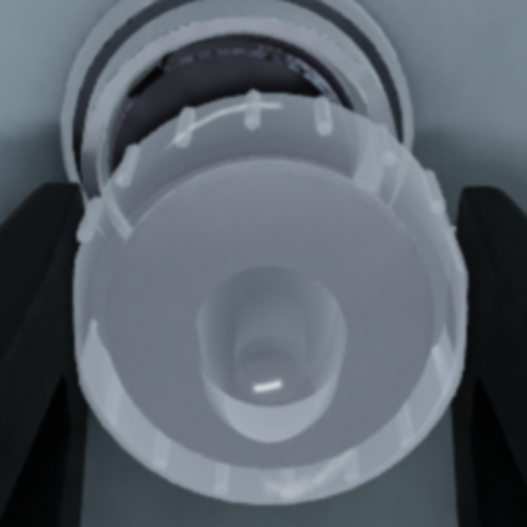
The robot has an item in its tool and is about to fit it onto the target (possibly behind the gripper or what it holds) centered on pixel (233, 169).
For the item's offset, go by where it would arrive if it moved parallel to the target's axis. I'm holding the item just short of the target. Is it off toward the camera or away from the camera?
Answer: It's off away from the camera.

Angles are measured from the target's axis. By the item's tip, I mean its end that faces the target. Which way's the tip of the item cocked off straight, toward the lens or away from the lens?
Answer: Away

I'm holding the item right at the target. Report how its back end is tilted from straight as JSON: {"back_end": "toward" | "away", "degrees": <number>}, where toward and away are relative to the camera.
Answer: {"back_end": "toward", "degrees": 9}

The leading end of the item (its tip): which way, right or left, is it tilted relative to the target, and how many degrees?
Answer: Right, 3°

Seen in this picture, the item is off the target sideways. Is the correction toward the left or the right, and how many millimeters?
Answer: Toward the left, 2.2 mm

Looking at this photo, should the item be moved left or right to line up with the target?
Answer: It should be moved left.
